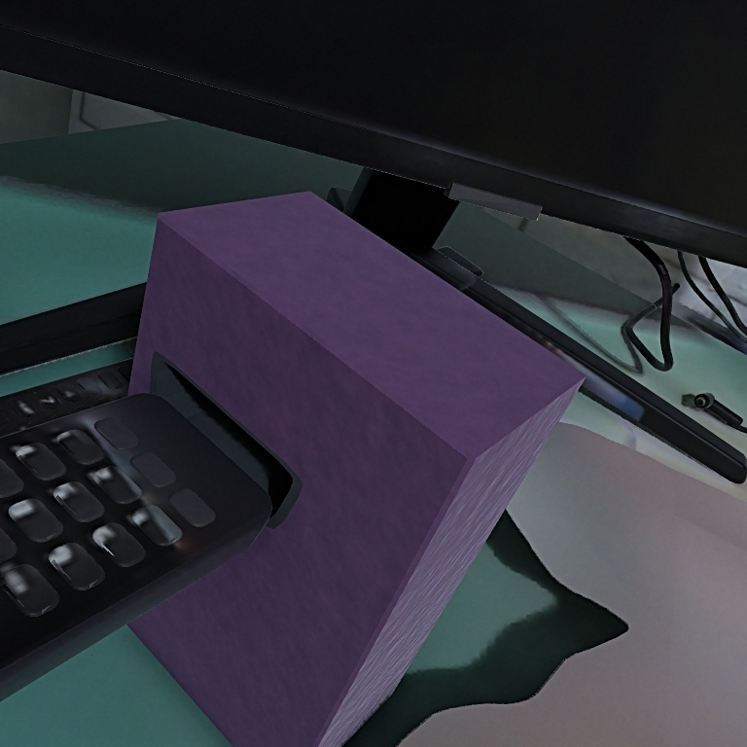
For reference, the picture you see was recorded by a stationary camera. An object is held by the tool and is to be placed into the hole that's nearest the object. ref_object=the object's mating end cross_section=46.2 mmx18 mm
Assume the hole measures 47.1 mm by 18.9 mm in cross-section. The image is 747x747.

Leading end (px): [208, 467]
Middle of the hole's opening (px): [216, 442]
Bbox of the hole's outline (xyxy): [156, 362, 292, 519]
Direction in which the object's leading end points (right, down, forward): [0.57, -0.24, 0.79]
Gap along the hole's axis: 2.4 mm
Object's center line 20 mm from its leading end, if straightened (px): [137, 501]
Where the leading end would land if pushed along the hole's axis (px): [215, 463]
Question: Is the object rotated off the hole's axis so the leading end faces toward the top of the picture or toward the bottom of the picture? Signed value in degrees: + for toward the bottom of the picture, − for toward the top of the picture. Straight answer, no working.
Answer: 1
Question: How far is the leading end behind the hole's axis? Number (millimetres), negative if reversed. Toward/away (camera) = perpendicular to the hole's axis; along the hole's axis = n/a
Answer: 3.9
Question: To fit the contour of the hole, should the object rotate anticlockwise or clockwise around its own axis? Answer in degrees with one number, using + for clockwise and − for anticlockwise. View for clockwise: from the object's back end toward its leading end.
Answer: -1
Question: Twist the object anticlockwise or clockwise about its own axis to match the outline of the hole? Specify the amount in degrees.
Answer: Anticlockwise, 1 degree
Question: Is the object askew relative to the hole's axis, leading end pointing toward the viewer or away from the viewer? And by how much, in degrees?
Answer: Away, 4 degrees
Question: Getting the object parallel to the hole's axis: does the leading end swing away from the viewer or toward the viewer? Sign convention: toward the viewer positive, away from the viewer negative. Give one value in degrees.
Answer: 4
